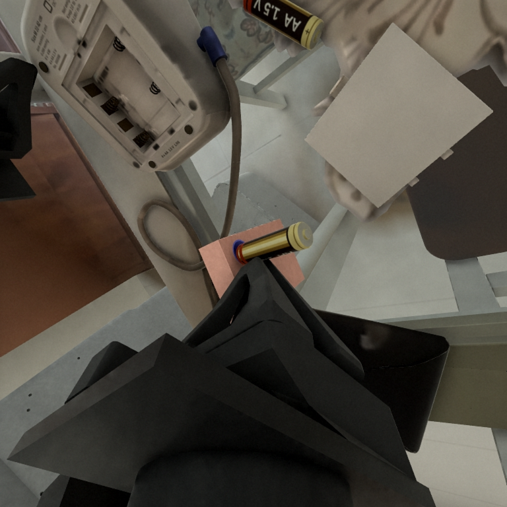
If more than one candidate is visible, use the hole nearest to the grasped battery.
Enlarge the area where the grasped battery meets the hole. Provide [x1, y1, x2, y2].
[220, 200, 350, 330]
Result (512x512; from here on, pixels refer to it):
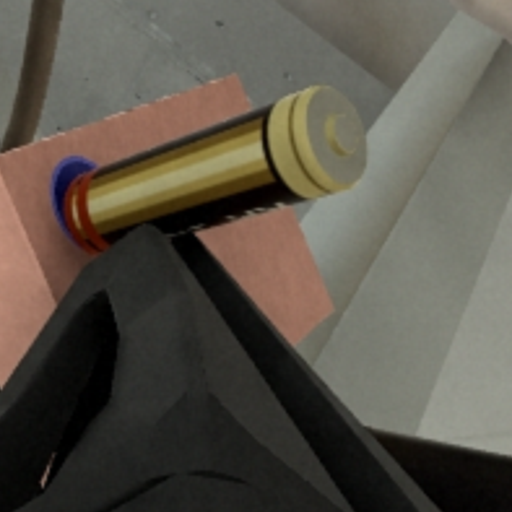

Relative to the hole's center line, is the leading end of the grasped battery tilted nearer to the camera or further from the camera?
Further

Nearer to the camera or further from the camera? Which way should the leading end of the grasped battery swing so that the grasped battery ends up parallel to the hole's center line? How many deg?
Nearer, 8 degrees

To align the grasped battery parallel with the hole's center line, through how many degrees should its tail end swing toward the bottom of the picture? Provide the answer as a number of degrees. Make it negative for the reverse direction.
-2

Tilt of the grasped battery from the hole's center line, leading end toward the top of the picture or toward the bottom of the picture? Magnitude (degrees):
Up, 2 degrees

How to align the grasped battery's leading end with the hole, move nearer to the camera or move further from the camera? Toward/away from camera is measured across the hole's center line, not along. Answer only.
Further

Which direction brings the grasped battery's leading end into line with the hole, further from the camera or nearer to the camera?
Further

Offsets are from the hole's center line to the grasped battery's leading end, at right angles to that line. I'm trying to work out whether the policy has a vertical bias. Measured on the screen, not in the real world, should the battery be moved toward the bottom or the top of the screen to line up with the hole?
Top
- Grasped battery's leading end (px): (94, 215)
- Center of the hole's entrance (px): (87, 204)
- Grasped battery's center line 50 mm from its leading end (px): (345, 133)
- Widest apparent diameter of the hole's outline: 90 px
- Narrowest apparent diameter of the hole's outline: 57 px
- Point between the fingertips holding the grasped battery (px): (141, 254)
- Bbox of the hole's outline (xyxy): [54, 161, 117, 247]
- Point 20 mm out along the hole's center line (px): (179, 167)
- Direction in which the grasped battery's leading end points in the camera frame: [-0.67, 0.22, 0.71]
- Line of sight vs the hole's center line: 51 degrees
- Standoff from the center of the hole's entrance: 3.2 mm
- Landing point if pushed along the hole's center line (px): (80, 221)
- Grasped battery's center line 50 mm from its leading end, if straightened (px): (364, 110)
